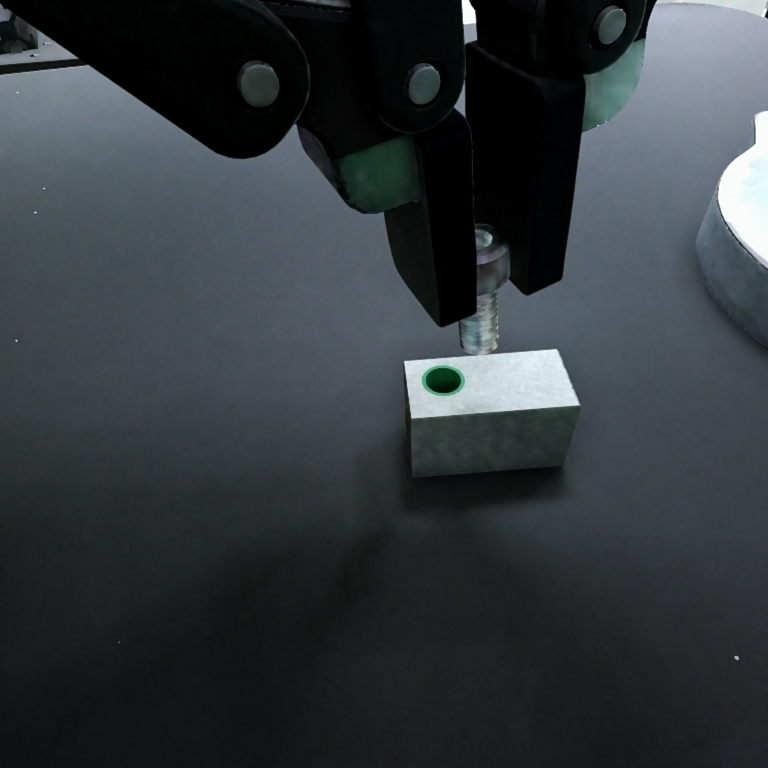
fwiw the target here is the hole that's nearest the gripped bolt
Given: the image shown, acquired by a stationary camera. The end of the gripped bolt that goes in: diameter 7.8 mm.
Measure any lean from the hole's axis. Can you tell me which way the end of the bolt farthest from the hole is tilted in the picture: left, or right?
Left
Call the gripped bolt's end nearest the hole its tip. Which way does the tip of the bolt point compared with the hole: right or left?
Right
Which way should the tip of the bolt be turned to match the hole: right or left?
Left
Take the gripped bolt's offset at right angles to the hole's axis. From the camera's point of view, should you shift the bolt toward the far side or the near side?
The far side
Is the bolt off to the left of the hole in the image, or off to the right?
It's off to the right.
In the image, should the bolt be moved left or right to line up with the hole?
Left
